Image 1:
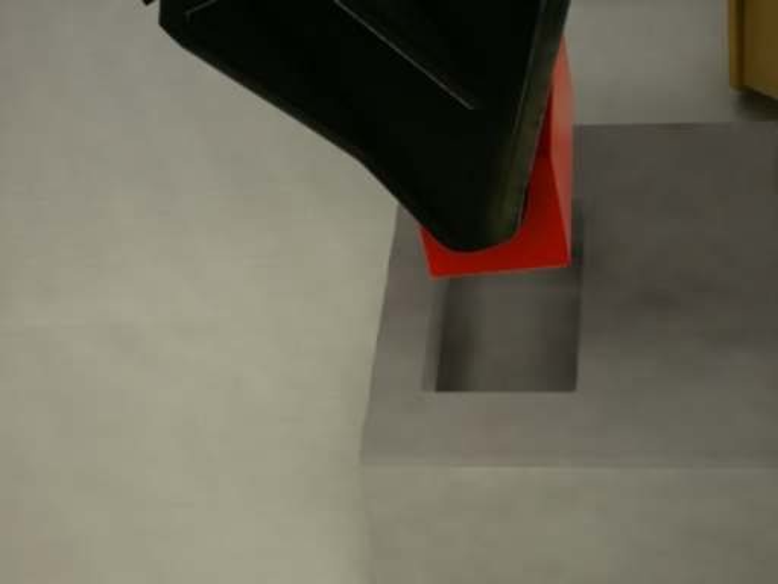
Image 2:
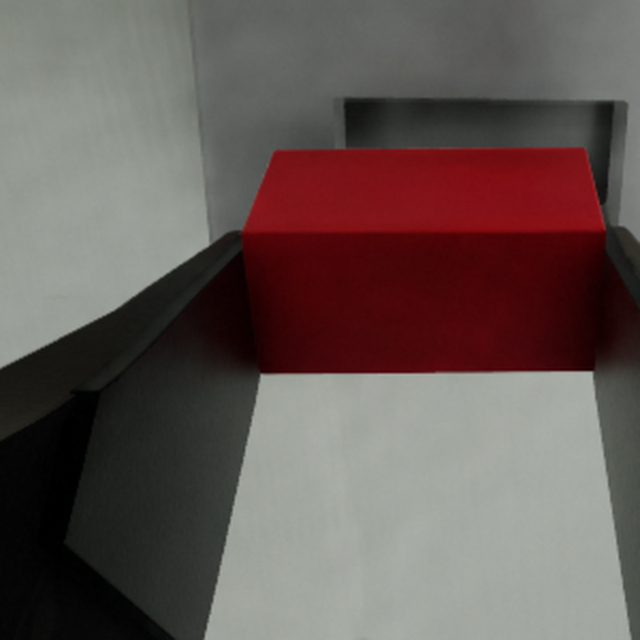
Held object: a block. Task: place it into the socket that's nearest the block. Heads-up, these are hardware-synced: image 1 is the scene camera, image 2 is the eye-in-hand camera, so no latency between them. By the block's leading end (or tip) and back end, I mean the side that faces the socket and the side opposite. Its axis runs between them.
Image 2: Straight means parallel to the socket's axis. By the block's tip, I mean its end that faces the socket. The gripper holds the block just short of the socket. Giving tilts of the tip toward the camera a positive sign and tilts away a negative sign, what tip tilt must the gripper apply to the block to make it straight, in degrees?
-5°

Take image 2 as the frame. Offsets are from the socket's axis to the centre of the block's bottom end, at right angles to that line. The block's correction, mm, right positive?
8.3 mm
